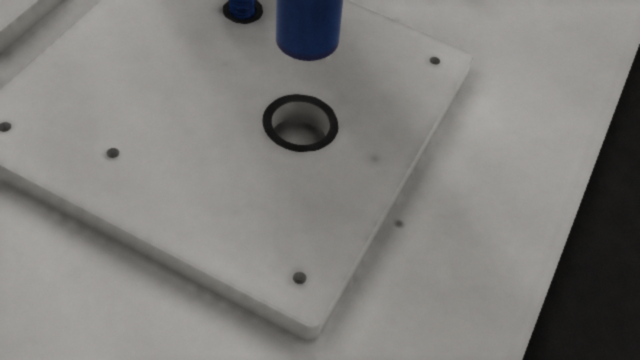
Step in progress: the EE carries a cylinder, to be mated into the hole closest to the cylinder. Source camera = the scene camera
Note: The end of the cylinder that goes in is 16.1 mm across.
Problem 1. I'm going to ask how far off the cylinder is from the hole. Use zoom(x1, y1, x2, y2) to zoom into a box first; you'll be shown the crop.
zoom(170, 0, 390, 220)
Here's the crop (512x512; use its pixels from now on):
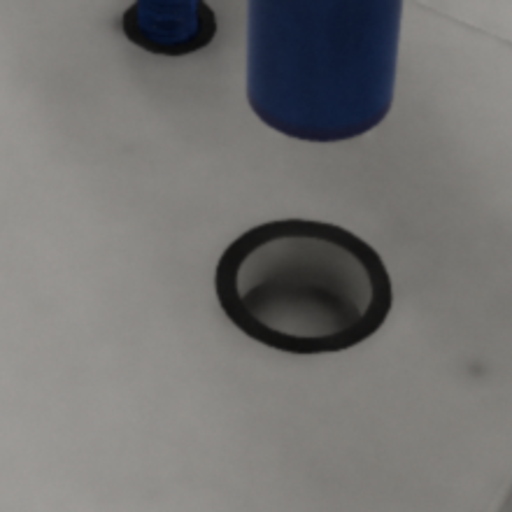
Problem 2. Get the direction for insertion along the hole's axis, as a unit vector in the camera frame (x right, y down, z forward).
[-0.11, 0.60, 0.79]
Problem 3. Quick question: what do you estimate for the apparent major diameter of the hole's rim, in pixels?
137 px
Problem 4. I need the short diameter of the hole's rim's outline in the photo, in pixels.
102 px
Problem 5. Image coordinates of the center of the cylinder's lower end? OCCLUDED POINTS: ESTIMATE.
[319, 92]
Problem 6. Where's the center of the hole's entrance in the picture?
[304, 284]
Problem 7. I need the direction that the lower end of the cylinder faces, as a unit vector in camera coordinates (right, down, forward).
[-0.05, 0.60, 0.80]
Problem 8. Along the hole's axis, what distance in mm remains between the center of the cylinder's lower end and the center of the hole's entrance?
32 mm
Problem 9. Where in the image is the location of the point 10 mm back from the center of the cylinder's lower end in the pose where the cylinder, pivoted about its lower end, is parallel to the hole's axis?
[329, 21]
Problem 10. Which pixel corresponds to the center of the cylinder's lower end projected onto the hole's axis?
[332, 89]
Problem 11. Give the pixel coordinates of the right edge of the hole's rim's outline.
[372, 294]
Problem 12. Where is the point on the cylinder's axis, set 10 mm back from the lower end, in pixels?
[323, 20]
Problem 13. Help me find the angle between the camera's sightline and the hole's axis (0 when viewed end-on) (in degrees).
41.4°
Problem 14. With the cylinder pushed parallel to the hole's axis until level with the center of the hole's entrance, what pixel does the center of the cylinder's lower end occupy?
[293, 287]
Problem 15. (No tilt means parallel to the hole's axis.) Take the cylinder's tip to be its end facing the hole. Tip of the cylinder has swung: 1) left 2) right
2
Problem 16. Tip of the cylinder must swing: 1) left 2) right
1
